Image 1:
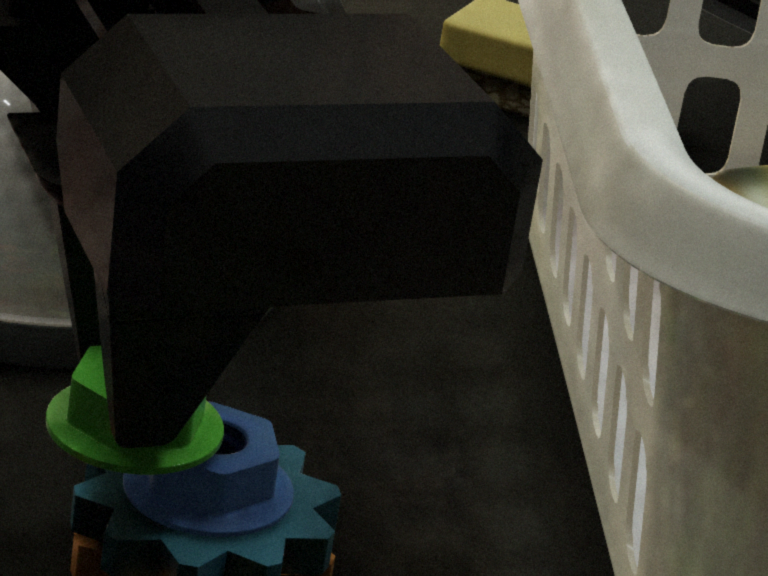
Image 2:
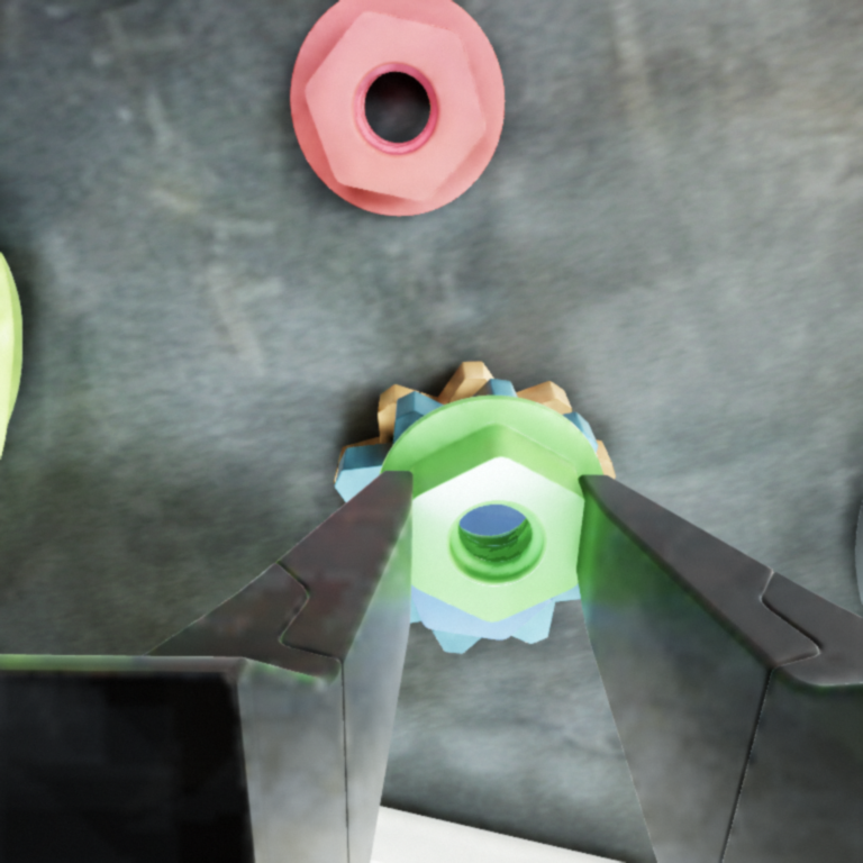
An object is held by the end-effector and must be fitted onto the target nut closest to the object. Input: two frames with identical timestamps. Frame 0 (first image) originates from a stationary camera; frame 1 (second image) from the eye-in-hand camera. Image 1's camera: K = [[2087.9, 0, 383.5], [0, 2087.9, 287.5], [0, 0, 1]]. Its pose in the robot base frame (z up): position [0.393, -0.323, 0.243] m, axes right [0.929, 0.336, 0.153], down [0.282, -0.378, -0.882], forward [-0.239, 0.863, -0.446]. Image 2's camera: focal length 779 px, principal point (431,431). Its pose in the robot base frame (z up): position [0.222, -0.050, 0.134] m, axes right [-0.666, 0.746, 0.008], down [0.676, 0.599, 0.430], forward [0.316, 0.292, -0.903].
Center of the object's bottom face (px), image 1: (134,428)
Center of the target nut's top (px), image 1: (215,436)
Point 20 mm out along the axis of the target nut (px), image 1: (227,347)
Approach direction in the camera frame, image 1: [-0.15, 0.88, 0.45]
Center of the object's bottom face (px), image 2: (489,498)
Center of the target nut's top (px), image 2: (481,577)
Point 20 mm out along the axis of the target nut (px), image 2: (490,663)
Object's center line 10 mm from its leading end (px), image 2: (495,535)
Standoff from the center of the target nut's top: 2.7 mm
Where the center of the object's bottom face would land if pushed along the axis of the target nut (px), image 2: (488,489)
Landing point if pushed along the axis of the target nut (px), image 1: (133,440)
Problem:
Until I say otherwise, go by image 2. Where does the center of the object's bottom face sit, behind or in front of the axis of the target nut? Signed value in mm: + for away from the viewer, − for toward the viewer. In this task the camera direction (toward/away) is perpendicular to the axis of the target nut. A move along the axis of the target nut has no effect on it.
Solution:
-16.1
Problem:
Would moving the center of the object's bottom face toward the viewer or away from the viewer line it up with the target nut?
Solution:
Away
